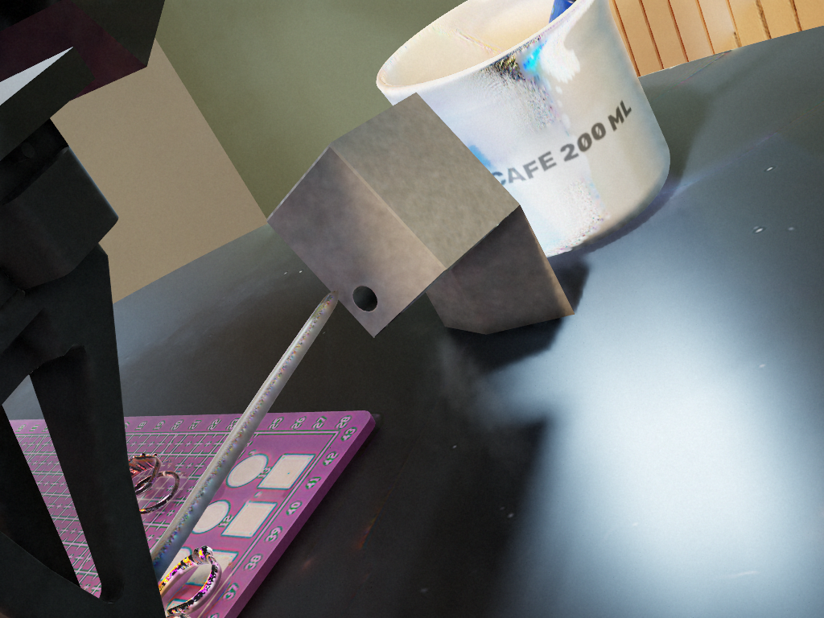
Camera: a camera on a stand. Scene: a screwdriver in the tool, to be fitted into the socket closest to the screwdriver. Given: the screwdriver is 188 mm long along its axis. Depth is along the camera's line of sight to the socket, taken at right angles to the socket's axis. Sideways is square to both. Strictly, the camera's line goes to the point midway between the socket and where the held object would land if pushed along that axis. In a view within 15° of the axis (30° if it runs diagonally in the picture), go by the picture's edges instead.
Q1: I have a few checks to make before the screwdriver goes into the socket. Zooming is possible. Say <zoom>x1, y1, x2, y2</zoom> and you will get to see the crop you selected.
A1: <zoom>270, 210, 420, 360</zoom>
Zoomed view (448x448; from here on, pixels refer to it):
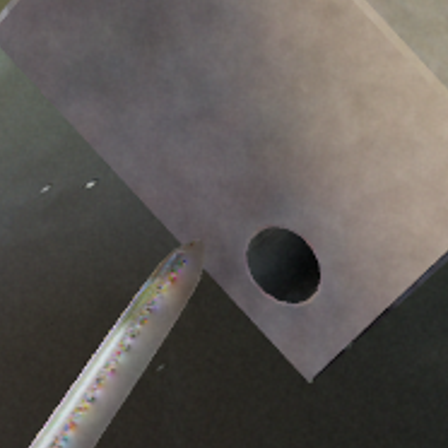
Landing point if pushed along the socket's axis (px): [228, 219]
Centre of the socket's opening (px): [283, 265]
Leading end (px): [200, 242]
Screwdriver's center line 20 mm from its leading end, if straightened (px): [73, 342]
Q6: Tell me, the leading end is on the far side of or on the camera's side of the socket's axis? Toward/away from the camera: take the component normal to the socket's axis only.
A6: Far side
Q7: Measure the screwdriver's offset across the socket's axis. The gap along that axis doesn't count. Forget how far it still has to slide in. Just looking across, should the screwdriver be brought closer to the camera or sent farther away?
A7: closer
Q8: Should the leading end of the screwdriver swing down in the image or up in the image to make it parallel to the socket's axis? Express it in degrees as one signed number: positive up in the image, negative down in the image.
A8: -12
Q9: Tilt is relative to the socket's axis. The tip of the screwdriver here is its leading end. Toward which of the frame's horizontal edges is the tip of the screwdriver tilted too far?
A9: Toward the top edge
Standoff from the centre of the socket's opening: 5 mm
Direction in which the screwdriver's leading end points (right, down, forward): [0.38, -0.62, 0.69]
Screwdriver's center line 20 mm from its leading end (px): [98, 389]
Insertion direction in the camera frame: [0.47, -0.42, 0.77]
